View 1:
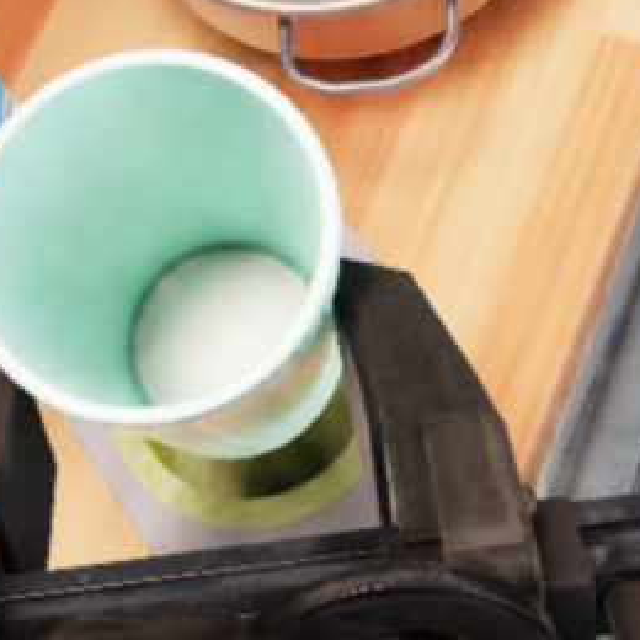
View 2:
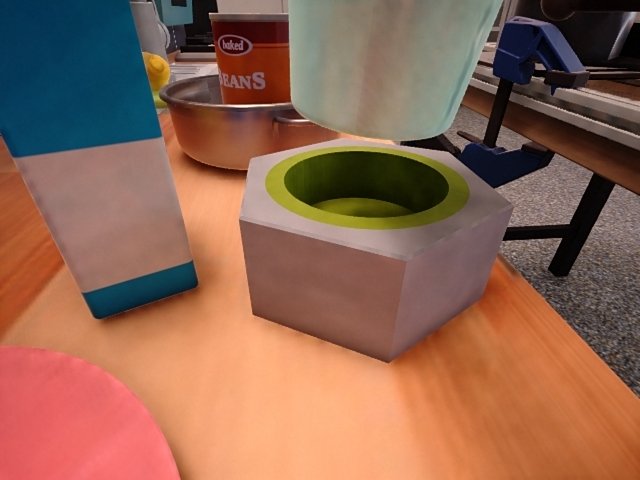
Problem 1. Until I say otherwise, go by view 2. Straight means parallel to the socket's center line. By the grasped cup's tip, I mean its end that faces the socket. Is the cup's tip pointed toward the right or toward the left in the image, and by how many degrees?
Toward the left, 6°

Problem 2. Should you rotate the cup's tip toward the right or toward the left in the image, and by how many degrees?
Toward the right, 6°

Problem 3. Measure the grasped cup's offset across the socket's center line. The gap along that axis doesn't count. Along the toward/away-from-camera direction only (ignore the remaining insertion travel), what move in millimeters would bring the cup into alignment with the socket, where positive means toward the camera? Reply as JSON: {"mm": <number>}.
{"mm": 0.8}

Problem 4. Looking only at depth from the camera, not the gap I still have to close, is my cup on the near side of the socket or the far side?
It's on the far side.

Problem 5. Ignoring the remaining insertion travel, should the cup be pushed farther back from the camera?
No.

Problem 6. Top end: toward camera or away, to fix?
away
